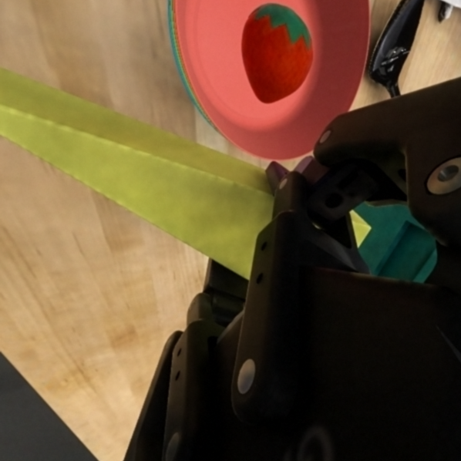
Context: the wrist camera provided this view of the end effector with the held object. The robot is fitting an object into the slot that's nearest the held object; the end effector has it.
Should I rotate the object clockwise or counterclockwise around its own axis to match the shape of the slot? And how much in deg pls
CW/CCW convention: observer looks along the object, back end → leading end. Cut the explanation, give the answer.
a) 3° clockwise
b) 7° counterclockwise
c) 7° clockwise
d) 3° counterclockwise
b
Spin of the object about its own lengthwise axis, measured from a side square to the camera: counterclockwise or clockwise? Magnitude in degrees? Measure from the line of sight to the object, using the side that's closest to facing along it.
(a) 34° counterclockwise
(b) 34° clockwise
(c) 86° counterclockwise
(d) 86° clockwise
b
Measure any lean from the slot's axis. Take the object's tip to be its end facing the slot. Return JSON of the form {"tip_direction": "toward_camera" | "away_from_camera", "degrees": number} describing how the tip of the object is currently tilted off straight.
{"tip_direction": "toward_camera", "degrees": 10}
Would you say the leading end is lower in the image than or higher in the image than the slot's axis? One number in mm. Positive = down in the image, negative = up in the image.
-0.1
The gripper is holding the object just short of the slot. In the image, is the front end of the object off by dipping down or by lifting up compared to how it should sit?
down
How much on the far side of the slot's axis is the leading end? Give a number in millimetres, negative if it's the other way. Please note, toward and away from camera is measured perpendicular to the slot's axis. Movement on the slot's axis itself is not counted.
0.3
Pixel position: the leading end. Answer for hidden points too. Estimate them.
(326, 259)
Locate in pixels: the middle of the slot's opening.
(400, 263)
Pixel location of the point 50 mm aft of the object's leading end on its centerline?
(257, 249)
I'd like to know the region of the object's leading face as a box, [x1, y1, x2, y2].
[294, 198, 372, 317]
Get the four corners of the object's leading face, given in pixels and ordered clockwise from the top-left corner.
(340, 198), (372, 227), (312, 317), (294, 281)
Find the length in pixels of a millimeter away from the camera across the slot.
1.0
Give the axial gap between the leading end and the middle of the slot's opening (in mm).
109.3 mm
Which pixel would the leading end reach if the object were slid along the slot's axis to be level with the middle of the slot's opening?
(399, 263)
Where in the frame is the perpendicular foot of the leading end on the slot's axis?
(326, 259)
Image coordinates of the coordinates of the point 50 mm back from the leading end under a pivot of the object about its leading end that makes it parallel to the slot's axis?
(264, 256)
